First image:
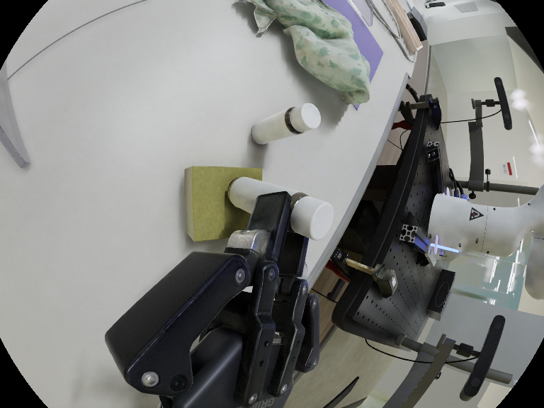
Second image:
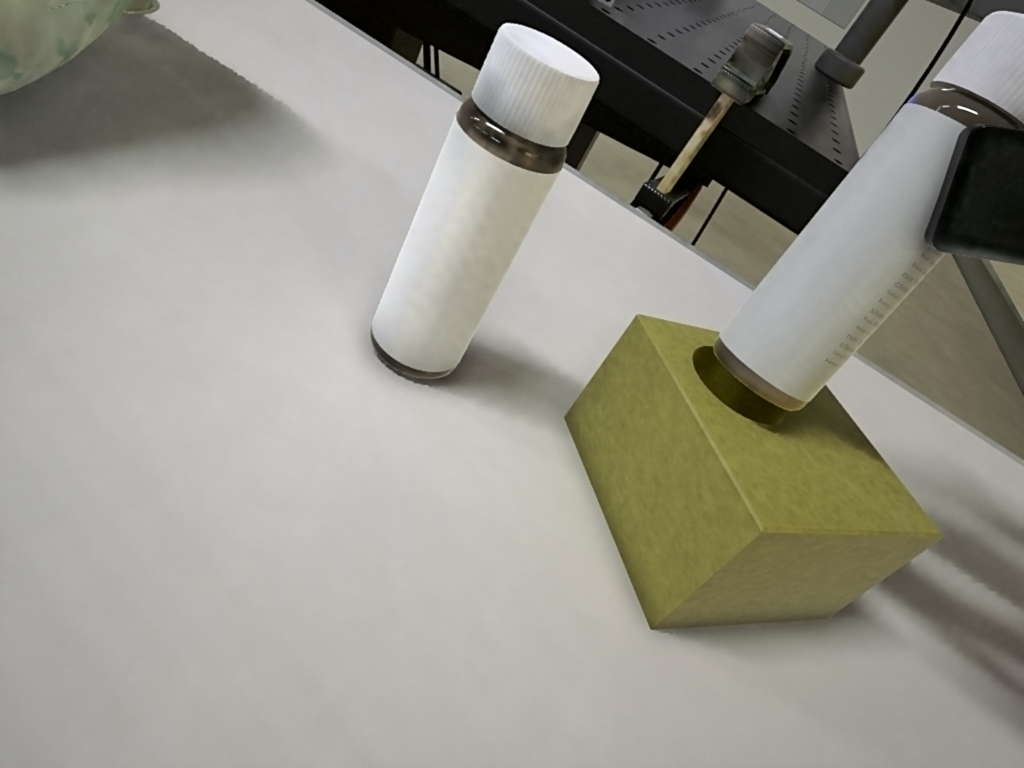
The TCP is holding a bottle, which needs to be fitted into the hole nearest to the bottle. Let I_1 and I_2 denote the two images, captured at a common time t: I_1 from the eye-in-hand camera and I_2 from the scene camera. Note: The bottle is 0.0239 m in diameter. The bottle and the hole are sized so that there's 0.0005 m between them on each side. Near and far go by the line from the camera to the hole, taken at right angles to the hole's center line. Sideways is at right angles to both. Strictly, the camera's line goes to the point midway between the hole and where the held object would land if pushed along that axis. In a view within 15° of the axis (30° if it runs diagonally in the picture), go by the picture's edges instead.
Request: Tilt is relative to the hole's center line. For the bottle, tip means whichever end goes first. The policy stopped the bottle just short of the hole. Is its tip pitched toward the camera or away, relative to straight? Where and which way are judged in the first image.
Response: Its tip is pitched toward the camera.

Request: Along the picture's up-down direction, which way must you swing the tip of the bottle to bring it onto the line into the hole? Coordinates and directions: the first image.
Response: Downward

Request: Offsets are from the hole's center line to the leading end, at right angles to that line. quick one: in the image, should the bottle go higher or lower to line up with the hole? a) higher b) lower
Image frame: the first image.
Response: b

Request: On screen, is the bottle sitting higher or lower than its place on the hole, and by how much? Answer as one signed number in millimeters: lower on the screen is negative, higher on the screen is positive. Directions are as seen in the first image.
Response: +1 mm

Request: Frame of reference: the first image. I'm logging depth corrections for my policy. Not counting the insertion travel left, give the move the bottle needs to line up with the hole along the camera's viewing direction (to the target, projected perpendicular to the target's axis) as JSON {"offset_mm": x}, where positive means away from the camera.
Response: {"offset_mm": 3}

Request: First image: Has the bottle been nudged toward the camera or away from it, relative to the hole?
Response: Toward it

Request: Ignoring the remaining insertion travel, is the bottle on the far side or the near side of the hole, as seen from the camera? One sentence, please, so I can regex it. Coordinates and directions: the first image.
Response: It is on the near side.
